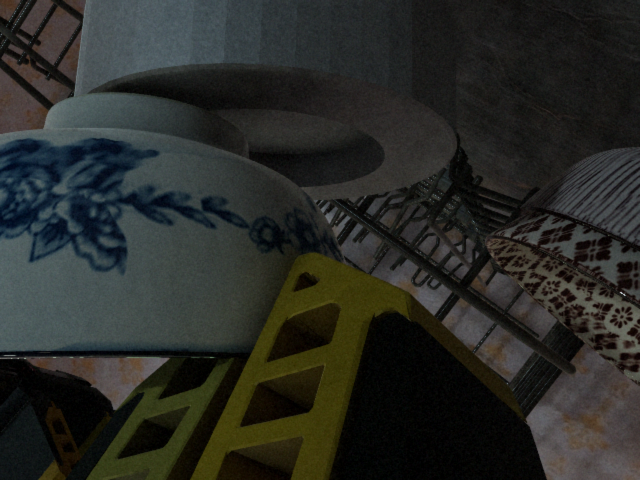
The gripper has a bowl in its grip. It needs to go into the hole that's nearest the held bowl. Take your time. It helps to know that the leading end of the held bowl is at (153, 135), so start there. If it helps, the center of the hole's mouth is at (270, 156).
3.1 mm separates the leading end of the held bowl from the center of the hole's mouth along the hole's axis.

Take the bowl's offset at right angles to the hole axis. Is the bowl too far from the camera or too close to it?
Too close to the camera, by 16.7 mm.

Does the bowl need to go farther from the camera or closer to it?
Farther from the camera, by 16.7 mm.

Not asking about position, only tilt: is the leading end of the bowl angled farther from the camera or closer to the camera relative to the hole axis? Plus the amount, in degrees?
farther, 1°

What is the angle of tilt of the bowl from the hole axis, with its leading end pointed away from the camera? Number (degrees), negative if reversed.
1

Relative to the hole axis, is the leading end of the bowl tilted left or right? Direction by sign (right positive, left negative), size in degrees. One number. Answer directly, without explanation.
0

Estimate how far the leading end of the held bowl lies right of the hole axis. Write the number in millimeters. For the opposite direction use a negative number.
-32.5

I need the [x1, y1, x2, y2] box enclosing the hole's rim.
[151, 109, 384, 187]

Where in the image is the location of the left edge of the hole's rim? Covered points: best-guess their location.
(151, 144)

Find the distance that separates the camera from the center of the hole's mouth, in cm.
16.1 cm

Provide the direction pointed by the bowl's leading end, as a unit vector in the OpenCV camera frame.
[0.03, -0.98, 0.20]

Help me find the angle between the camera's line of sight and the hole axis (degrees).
71°

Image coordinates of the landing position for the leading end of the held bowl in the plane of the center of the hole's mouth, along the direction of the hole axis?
(154, 123)
